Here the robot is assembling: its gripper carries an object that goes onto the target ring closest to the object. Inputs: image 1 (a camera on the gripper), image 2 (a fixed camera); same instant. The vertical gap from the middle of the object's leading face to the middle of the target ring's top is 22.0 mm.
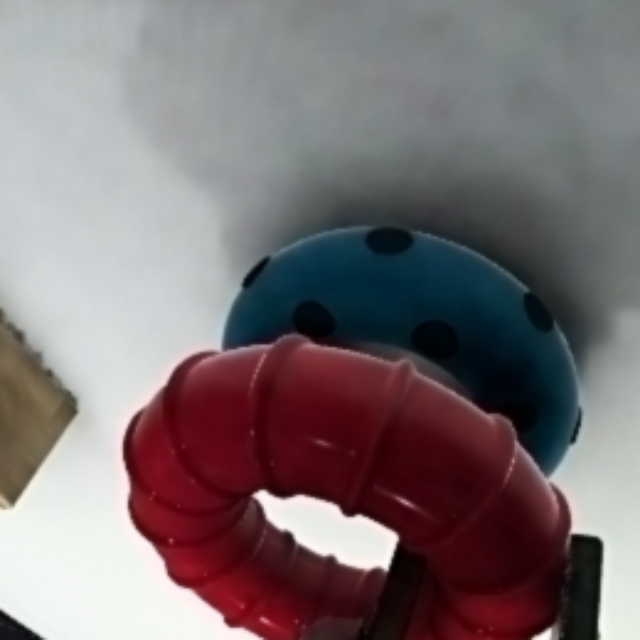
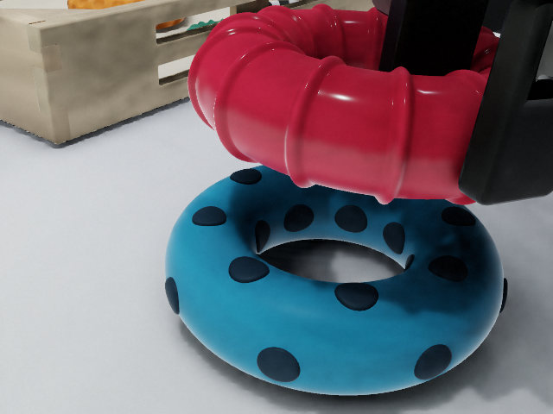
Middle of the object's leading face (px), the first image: [358, 488]
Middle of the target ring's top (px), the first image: [378, 435]
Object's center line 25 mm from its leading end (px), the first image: [321, 580]
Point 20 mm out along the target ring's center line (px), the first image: [355, 498]
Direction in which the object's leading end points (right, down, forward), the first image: [0.20, -0.59, 0.78]
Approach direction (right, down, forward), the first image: [0.19, -0.64, 0.74]
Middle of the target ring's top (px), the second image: [335, 213]
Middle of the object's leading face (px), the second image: [369, 140]
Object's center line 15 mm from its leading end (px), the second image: [378, 86]
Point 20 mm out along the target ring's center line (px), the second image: [341, 149]
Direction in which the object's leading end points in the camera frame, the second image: [-0.09, 0.88, 0.46]
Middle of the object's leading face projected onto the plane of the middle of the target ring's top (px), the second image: [361, 211]
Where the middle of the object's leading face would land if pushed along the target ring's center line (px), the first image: [384, 416]

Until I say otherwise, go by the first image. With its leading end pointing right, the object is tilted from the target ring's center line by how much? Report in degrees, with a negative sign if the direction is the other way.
2

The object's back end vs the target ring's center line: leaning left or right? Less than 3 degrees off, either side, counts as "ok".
ok

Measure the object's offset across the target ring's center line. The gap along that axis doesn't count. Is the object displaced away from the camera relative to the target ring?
No

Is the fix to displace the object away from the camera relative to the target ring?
Yes

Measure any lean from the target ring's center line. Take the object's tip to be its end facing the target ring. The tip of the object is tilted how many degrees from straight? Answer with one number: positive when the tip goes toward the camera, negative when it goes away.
-3°

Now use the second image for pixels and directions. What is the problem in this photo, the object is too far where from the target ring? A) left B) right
B

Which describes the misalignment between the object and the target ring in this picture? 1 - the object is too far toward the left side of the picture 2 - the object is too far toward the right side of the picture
2

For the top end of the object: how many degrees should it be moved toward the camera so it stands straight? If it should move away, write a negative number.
+3°

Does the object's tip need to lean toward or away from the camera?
It needs to lean away from the camera.

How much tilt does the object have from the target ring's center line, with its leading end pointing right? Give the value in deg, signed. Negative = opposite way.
-3

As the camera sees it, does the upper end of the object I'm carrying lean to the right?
Yes
